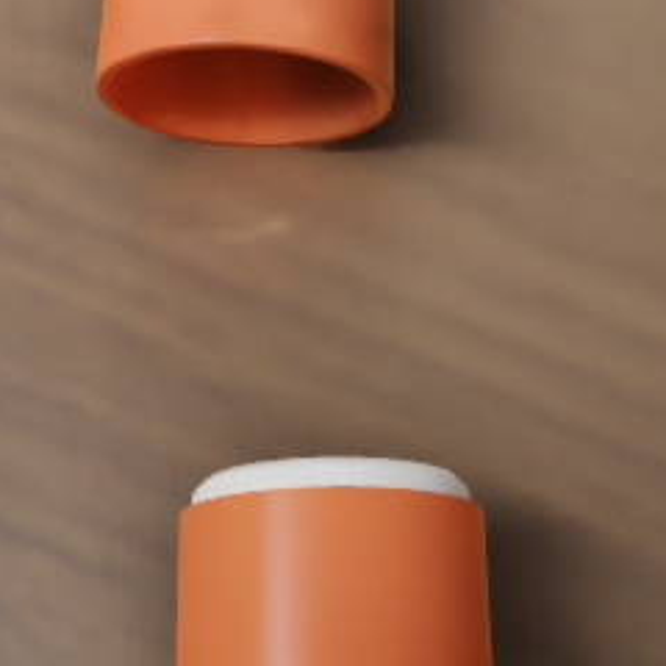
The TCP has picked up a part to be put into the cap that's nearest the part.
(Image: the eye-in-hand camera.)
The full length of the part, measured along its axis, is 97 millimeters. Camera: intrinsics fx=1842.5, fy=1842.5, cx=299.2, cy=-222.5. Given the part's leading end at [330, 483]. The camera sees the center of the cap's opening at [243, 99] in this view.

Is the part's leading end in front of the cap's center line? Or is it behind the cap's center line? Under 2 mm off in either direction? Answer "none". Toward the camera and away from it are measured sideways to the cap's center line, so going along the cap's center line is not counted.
none
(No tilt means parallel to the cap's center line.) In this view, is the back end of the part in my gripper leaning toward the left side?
No
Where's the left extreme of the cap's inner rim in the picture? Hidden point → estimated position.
[107, 92]
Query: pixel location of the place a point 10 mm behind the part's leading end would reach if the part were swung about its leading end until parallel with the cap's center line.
[326, 616]
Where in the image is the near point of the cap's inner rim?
[242, 47]
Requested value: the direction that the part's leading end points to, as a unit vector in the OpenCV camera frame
[-0.01, -0.85, 0.52]
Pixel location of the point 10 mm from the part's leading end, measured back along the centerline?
[333, 615]
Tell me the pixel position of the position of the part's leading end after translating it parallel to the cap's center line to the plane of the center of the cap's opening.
[343, 99]
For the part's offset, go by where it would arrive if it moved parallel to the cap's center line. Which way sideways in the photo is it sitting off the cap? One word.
right
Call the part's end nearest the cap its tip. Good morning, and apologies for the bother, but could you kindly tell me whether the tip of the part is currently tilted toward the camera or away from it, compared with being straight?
Away
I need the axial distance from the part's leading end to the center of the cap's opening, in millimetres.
33.2 mm
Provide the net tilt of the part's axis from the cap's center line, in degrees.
3 deg
